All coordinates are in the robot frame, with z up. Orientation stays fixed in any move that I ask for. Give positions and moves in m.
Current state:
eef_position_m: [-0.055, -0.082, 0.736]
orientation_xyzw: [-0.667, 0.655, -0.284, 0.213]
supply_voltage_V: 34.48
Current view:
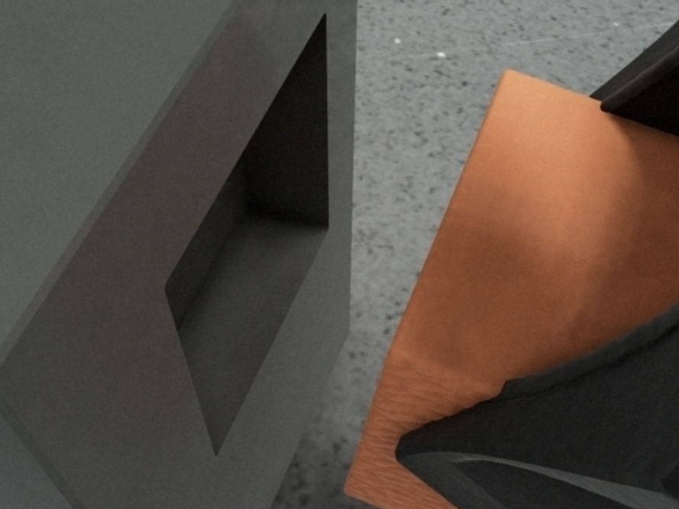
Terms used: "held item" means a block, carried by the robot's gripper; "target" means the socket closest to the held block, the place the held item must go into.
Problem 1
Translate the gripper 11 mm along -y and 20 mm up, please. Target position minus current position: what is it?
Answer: [0.000, -0.011, 0.020]
